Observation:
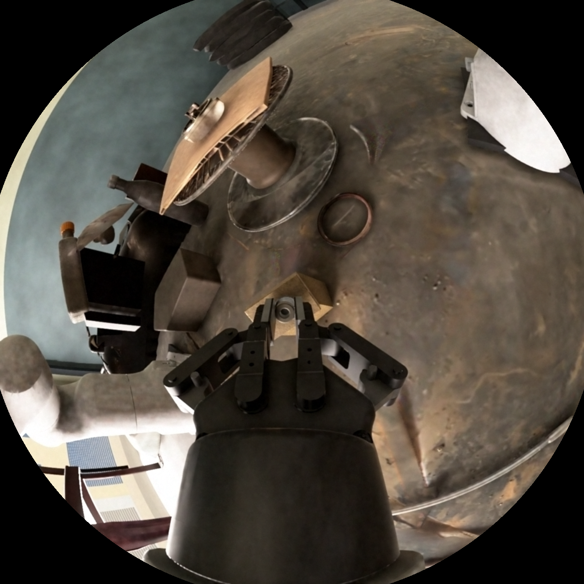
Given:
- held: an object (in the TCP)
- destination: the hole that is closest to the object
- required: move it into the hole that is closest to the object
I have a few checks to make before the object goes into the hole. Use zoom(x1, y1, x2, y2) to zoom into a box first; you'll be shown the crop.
zoom(230, 260, 330, 360)
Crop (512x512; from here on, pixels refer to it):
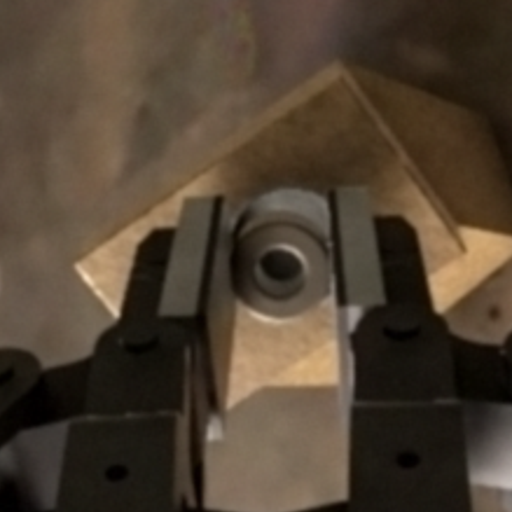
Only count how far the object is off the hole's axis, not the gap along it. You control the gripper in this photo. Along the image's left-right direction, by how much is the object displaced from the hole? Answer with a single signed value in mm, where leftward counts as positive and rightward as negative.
+2 mm
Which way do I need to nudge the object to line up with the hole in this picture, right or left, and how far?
Right, 2 mm
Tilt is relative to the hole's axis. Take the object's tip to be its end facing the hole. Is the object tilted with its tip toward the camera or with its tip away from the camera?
It's tilted 7° with its tip away from the camera.
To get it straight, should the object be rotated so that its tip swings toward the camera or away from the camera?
Toward the camera
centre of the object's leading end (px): x=282, y=258
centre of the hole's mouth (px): x=292, y=249
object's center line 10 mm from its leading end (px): x=280, y=272
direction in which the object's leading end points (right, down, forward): [0.00, -0.13, 0.99]
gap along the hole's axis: 4 mm
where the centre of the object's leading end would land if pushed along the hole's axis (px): x=282, y=249
